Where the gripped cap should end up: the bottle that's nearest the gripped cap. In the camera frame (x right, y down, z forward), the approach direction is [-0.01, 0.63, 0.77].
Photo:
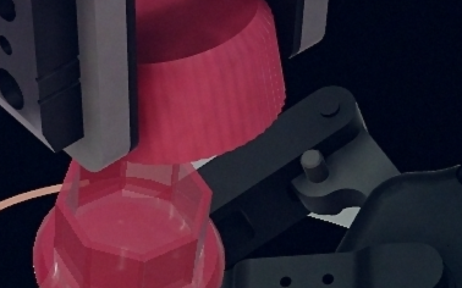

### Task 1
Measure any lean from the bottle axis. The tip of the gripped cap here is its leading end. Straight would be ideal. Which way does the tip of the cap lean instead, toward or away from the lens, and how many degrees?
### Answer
Toward the lens, 17°
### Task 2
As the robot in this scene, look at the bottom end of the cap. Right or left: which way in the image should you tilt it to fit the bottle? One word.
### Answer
left
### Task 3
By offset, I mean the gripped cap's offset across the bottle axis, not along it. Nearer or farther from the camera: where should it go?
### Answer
nearer
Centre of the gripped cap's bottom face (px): (184, 107)
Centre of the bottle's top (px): (134, 196)
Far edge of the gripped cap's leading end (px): (196, 55)
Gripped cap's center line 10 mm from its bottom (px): (172, 50)
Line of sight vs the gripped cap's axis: 59°
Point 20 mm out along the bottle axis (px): (141, 115)
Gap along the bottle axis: 21 mm
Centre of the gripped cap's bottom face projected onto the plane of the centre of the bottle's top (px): (173, 194)
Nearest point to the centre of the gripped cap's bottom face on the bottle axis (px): (142, 109)
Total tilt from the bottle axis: 23°
